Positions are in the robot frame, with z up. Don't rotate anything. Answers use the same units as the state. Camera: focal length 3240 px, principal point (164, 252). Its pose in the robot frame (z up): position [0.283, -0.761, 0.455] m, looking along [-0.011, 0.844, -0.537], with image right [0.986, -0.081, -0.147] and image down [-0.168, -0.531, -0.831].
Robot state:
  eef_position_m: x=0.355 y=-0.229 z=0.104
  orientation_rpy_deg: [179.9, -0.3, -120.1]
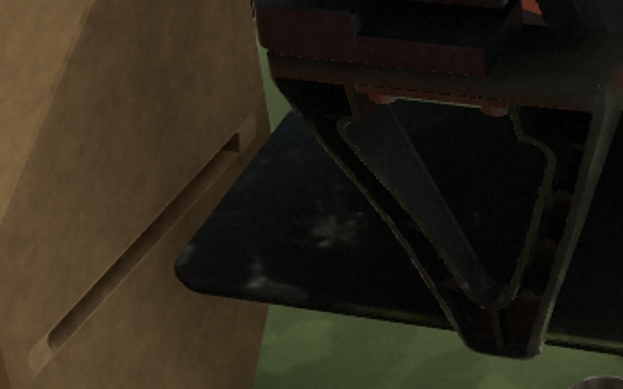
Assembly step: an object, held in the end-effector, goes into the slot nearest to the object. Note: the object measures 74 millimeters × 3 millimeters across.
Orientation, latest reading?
[179.9, -0.3, -120.1]

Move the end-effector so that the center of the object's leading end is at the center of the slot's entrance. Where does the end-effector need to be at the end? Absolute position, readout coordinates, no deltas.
x=0.336 y=-0.252 z=0.109
